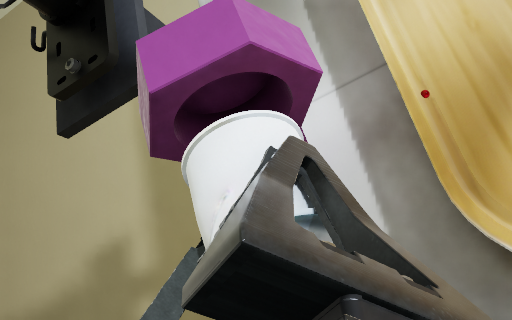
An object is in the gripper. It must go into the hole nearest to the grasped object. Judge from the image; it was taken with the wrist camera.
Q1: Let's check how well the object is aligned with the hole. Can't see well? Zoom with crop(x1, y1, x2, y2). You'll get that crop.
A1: crop(90, 30, 310, 250)
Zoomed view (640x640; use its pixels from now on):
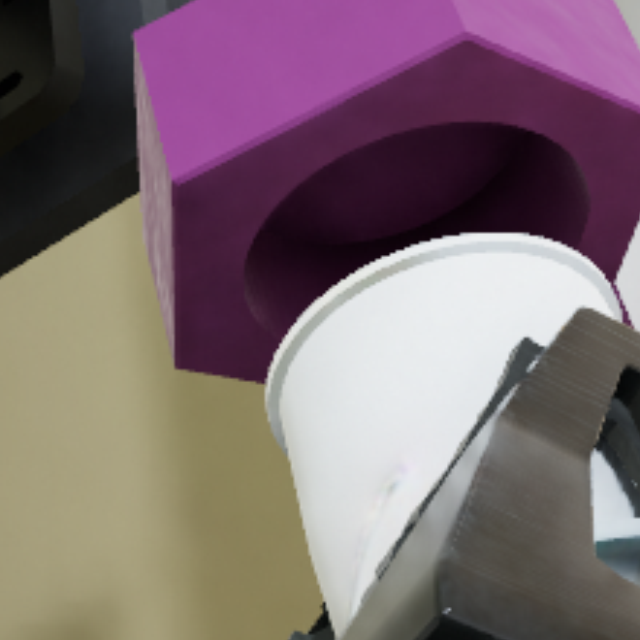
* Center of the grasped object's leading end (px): (446, 367)
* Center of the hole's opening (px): (421, 252)
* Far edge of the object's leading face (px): (483, 465)
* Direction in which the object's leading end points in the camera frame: [-0.29, -0.73, 0.61]
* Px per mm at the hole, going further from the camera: 4.1
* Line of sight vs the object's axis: 51 deg
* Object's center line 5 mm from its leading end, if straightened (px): (457, 398)
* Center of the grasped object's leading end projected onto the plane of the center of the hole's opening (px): (399, 238)

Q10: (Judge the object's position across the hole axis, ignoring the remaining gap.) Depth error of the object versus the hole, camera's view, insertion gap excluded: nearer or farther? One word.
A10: nearer

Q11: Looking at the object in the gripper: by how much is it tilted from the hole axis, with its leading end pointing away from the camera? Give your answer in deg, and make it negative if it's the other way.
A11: 8

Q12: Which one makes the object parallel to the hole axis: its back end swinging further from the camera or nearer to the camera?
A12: Further
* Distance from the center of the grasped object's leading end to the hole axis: 5.5 mm
